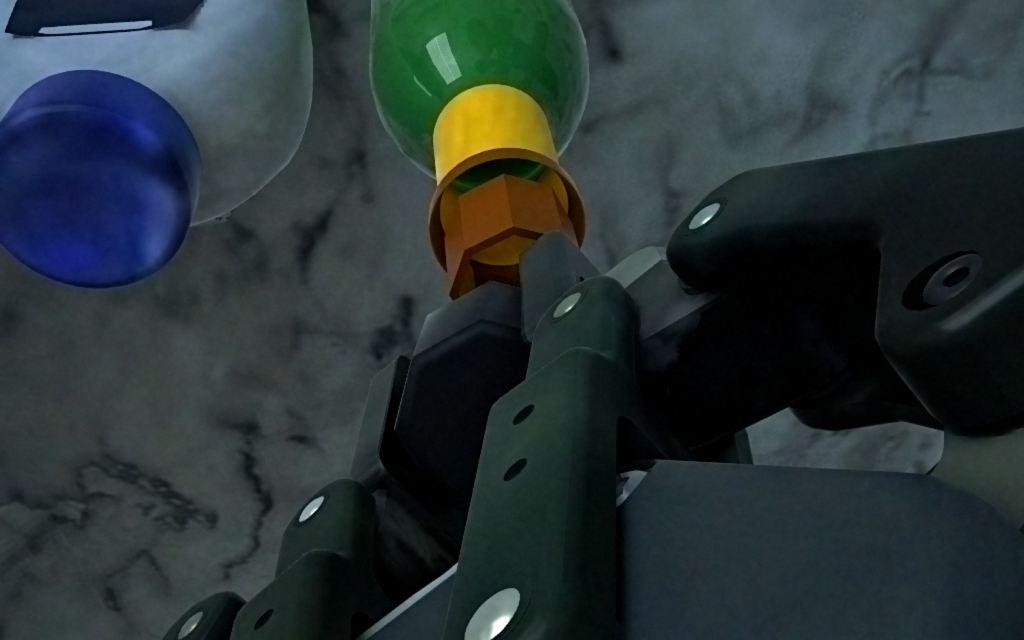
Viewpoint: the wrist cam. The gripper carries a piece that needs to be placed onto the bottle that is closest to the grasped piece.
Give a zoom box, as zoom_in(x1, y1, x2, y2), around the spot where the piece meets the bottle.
zoom_in(350, 120, 710, 480)
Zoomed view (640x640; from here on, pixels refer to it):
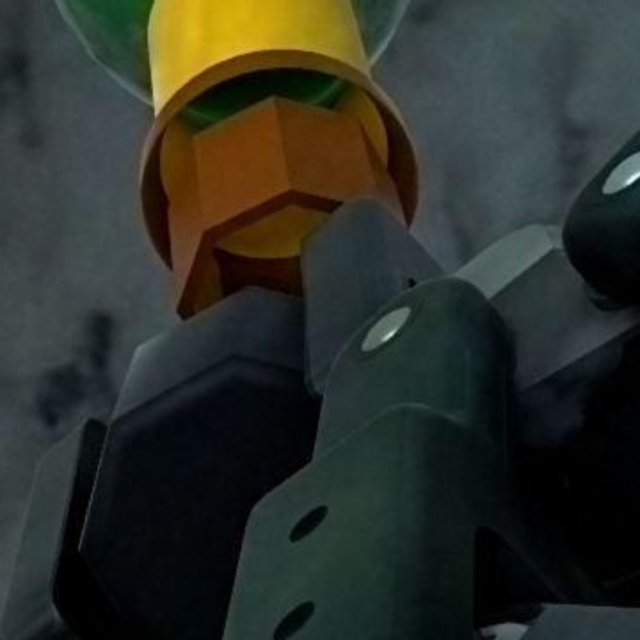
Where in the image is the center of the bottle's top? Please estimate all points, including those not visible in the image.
(299, 297)
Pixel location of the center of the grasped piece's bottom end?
(273, 437)
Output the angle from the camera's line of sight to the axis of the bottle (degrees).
33
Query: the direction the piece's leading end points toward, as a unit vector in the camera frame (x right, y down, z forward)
[0.04, -0.30, 0.95]
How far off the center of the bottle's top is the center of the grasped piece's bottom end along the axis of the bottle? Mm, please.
18.3 mm
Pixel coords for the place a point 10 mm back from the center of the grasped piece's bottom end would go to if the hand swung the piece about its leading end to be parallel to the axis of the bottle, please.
(284, 511)
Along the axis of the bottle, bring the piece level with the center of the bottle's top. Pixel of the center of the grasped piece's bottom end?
(256, 317)
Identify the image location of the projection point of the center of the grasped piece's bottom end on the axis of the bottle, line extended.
(320, 415)
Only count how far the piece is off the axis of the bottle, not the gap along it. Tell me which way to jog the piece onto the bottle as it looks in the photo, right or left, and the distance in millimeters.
Right, 4.1 millimeters
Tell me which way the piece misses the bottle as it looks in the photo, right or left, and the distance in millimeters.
Left, 4.1 millimeters
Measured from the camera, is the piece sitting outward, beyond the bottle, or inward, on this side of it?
Outward
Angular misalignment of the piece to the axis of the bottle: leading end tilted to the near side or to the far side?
far side
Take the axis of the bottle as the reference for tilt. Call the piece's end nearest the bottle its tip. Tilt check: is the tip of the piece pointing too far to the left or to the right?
right
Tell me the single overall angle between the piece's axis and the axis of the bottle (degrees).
18
